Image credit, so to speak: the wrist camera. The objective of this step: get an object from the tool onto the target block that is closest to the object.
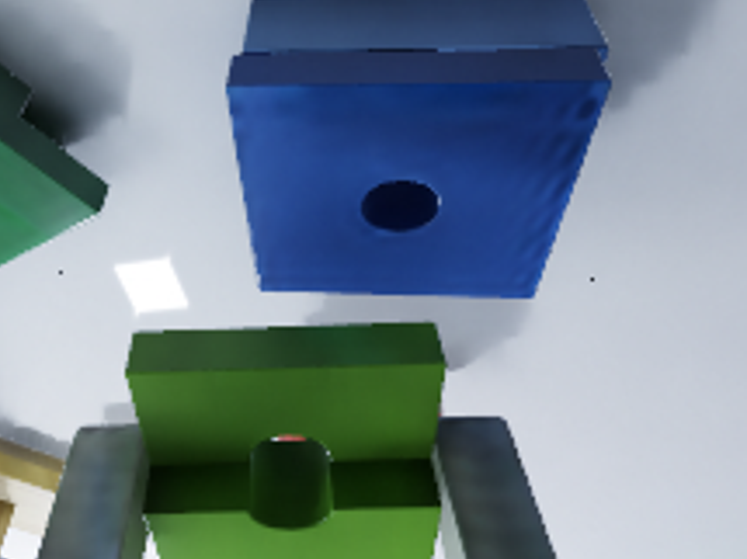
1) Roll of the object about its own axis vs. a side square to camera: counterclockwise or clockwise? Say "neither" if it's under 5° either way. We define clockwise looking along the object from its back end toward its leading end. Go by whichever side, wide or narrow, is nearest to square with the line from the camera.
neither

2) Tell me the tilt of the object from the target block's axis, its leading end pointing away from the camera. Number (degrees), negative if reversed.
10

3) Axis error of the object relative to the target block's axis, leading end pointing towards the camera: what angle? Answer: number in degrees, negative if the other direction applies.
-10

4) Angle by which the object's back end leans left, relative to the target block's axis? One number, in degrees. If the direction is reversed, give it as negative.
-6

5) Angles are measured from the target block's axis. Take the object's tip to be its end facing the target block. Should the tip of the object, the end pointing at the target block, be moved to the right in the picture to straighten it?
Yes

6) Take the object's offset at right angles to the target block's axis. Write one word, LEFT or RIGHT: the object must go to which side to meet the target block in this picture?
RIGHT

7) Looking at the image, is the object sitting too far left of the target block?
Yes

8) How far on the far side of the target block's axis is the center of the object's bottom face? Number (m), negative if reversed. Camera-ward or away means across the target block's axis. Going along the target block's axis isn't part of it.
0.032

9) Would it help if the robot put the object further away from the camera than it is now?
No

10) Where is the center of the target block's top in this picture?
(400, 207)

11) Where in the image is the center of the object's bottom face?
(288, 417)

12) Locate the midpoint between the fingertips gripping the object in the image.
(288, 440)

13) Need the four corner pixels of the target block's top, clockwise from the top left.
(222, 84), (616, 78), (535, 300), (256, 292)

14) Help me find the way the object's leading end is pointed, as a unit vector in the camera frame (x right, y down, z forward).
[0.01, -0.57, 0.82]

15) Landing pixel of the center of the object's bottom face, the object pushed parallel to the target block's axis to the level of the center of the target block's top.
(295, 287)

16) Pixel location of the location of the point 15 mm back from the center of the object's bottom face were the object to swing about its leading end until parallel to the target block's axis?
(283, 489)
